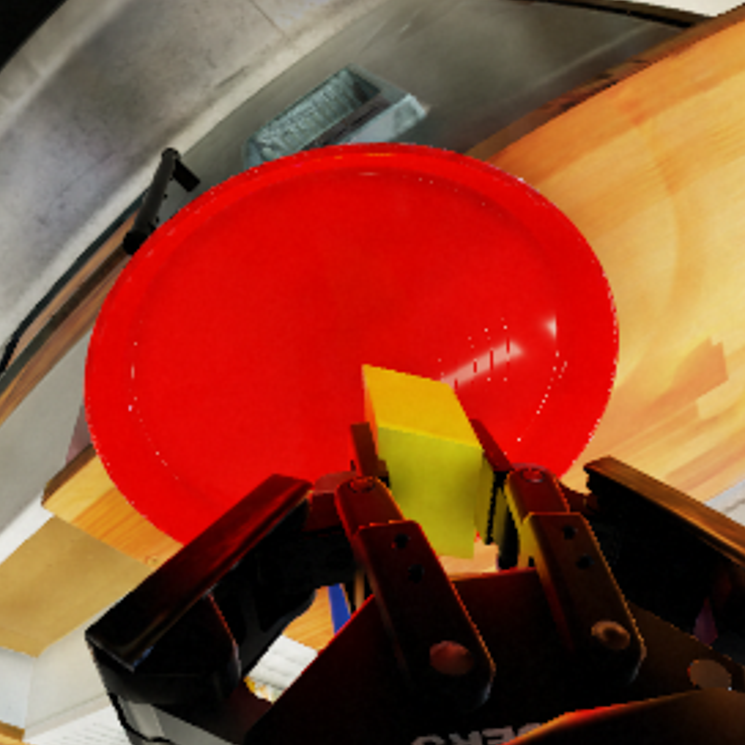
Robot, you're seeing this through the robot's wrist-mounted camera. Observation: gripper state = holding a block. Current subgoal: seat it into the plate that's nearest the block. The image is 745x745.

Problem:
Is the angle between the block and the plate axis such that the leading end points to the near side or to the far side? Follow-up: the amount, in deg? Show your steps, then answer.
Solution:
If it were straight, the block would be seen about 44° from end-on
It's seen about 30° from end-on
Its back end leans 44 - 30 = 14° to the near side, so its leading end points to the far side
Answer: 14° to the far side
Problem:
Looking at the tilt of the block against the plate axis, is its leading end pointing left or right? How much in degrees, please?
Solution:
1° right
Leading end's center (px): (408, 428)
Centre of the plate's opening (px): (366, 423)
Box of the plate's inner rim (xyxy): [93, 156, 613, 575]
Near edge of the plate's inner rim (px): (275, 170)
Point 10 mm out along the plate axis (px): (372, 444)
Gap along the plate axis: 6.6 mm
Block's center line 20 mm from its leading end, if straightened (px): (422, 472)
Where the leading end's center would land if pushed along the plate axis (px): (403, 414)
